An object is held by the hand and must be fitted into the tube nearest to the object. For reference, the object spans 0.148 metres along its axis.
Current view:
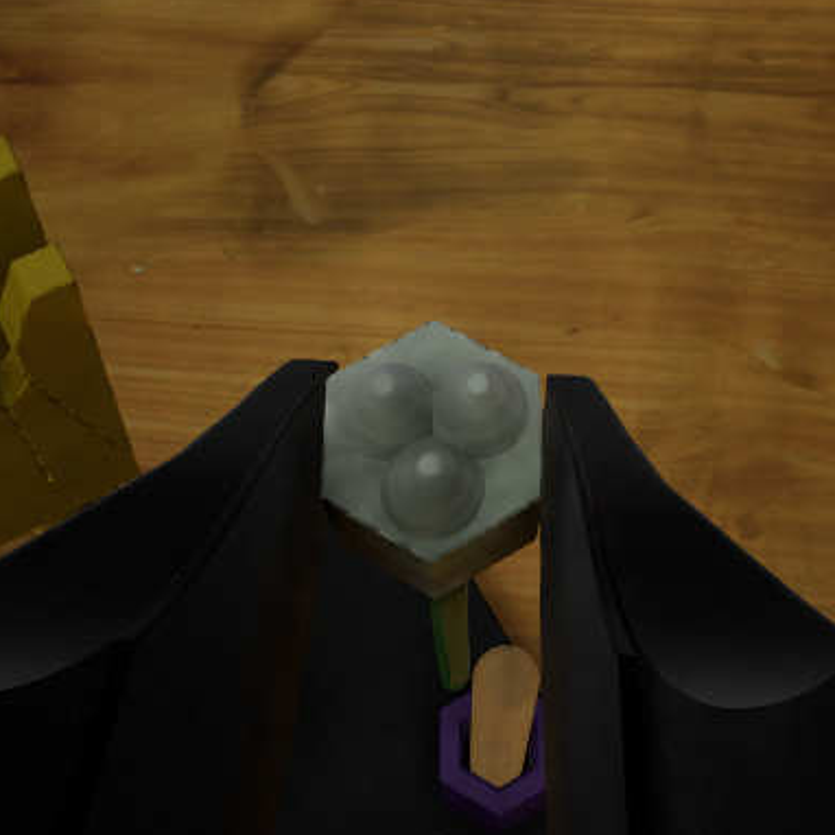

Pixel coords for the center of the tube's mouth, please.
[506, 678]

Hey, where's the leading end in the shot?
[454, 679]

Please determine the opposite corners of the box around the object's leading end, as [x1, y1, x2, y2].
[442, 666, 467, 691]

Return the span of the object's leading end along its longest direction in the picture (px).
26 px

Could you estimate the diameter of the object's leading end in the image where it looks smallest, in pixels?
24 px

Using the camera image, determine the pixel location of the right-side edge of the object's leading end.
[467, 679]

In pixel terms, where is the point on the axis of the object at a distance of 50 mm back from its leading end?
[450, 626]

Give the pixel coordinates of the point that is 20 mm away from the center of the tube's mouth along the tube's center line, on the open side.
[509, 648]

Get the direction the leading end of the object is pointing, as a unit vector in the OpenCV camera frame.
[-0.03, 0.47, 0.88]

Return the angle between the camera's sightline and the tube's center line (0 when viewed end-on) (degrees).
15 degrees

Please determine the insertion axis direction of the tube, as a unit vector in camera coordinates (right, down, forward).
[-0.04, 0.56, 0.82]

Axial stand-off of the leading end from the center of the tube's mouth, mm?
Can't tell exactly from nearly end-on: roughly 13 to 43 mm. A side view would settle it.

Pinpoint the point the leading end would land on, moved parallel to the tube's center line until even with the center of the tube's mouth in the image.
[454, 712]

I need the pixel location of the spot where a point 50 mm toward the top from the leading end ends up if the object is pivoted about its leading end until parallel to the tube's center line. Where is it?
[455, 586]

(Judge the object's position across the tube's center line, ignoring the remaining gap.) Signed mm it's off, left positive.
9.6 mm

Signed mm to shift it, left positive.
-9.6 mm

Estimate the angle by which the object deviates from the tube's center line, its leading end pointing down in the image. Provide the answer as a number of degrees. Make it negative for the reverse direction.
-6

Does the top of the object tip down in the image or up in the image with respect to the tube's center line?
down

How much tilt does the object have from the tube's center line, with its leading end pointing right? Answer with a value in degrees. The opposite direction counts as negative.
1

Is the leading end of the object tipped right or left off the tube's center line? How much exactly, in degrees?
right, 1 degree

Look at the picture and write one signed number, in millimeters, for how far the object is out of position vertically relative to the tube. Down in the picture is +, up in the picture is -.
+6.3 mm
